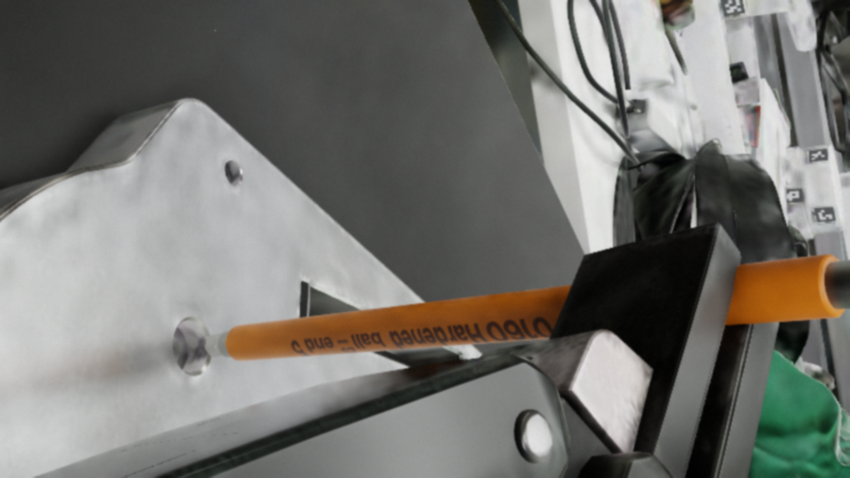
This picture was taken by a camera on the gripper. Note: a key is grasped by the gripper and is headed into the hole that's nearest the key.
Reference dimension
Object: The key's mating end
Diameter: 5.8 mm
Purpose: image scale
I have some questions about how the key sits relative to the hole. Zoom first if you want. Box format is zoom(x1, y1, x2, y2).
zoom(140, 210, 360, 430)
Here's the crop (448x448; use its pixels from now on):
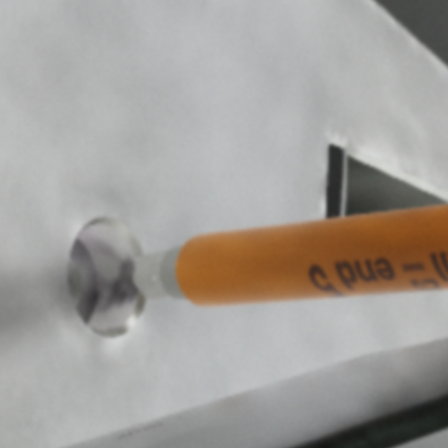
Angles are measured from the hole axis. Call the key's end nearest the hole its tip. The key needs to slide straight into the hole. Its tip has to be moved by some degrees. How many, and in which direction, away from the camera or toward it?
20.1 degrees, toward the camera.
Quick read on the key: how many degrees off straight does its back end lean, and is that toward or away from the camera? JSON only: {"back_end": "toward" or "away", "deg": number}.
{"back_end": "toward", "deg": 20.1}
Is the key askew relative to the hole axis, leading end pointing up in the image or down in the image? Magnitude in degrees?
1.1 deg up
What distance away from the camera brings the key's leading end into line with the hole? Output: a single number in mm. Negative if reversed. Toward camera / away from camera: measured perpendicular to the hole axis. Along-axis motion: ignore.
-1
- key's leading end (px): (148, 275)
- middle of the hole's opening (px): (108, 276)
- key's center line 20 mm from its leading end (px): (253, 265)
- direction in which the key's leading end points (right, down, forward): [-0.68, 0.13, 0.72]
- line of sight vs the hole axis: 50.2 deg
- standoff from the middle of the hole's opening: 5 mm
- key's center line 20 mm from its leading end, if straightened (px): (301, 254)
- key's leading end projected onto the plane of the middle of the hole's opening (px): (112, 281)
